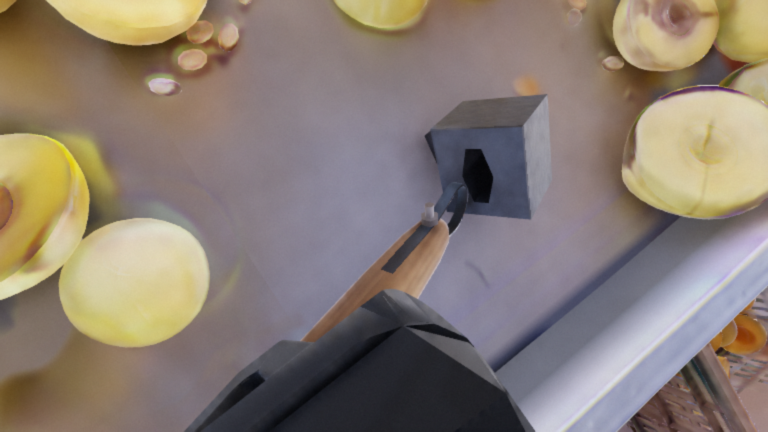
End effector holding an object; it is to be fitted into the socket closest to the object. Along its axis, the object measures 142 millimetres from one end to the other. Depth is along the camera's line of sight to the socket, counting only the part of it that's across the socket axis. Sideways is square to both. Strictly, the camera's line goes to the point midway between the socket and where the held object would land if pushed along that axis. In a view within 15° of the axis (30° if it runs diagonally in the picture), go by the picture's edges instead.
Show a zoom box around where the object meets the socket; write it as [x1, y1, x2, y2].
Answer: [310, 100, 530, 320]
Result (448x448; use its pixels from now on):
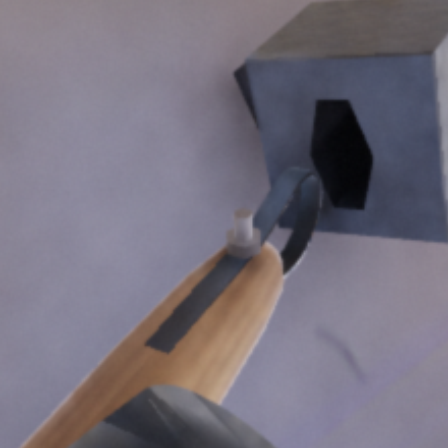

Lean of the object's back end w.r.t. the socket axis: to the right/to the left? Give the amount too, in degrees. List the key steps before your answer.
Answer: Leading end at (312, 191)
50 mm back along its center line: (186, 352)
If it were straight, that would be at (185, 351)
The difference has a component of 1.6 px to the right
At about 6.5 px/mm, that's 1.6 / 6.5 = 0.2 mm
Its back end leans asin(0.2 / 50) = 0° that way
So: 0 deg

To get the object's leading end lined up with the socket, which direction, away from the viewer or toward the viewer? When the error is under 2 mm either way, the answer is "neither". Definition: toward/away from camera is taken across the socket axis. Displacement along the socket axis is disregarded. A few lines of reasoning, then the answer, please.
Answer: Leading end at (312, 191), socket at (341, 156)
Gap along the axis ≈ 2.9 mm
Pushed straight in, it lands at (318, 184)
Its miss has a component of 35.6 px away from the viewer
Scale that way ≈ 4.2 px/mm
Offset = 35.6 / 4.2 = 8.5 mm
So: Toward

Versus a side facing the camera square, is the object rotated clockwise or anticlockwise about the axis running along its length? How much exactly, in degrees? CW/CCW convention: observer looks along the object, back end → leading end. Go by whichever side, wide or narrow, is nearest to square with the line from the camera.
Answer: Anticlockwise, 29 deg

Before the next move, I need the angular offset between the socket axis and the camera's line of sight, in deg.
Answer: 36 deg

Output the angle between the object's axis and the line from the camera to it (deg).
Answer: 39 deg

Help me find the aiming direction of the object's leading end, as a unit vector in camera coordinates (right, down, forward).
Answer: [0.52, -0.53, 0.66]
